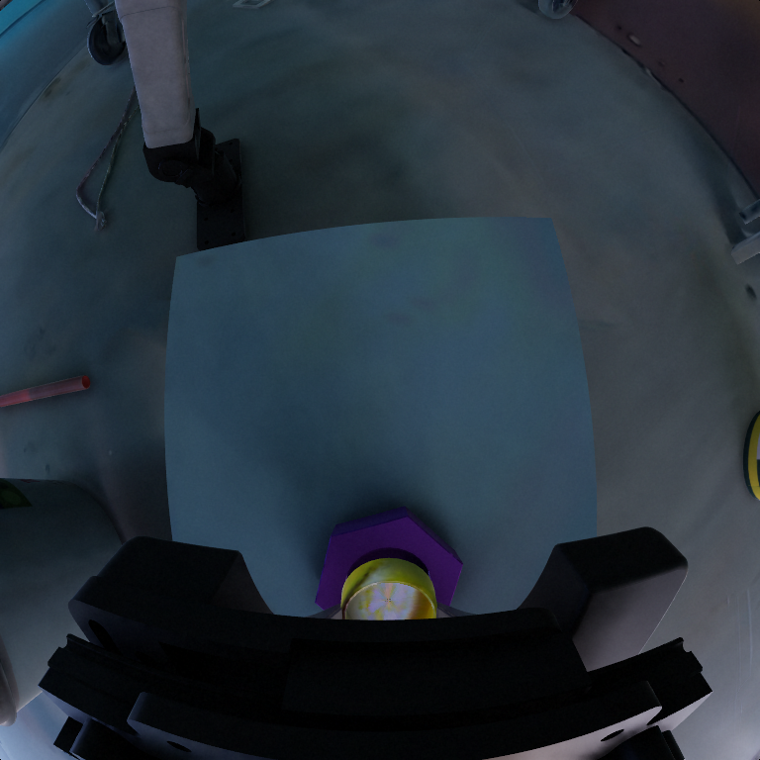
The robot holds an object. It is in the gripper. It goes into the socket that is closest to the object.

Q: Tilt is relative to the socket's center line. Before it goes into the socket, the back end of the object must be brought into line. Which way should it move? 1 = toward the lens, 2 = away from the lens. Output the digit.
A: 1
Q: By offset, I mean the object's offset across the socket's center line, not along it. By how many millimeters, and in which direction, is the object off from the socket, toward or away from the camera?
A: 3.2 mm toward the camera
